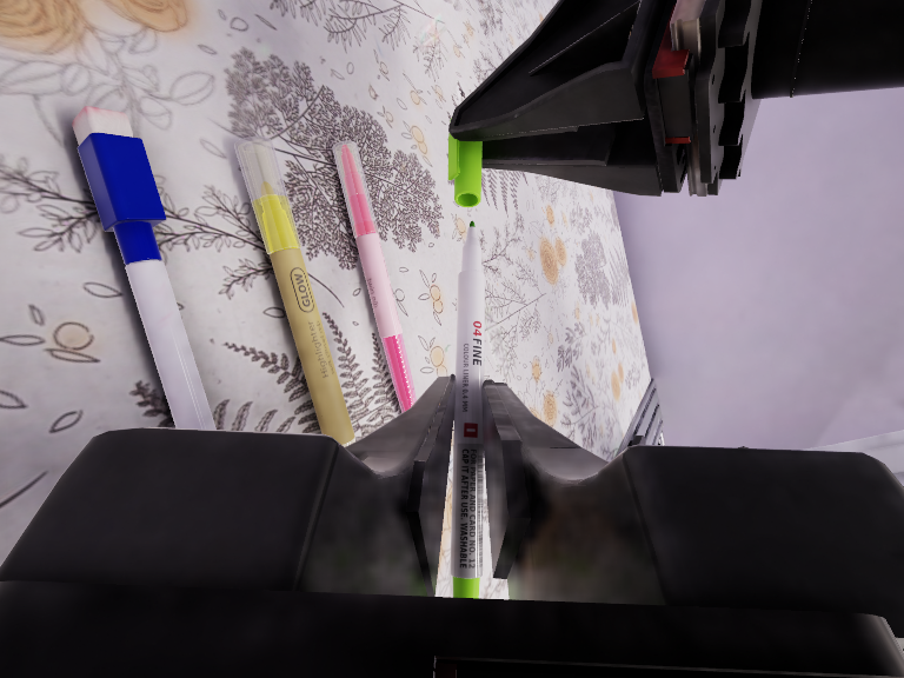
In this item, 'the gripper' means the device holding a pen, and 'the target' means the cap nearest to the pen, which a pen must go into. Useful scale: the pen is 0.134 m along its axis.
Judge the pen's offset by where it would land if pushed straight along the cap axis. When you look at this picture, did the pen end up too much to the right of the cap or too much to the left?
right
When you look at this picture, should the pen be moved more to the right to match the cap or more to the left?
left
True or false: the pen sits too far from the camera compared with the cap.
False
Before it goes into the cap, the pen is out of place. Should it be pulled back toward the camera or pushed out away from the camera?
Pushed out
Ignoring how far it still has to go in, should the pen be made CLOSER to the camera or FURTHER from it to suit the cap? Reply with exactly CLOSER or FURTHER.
FURTHER
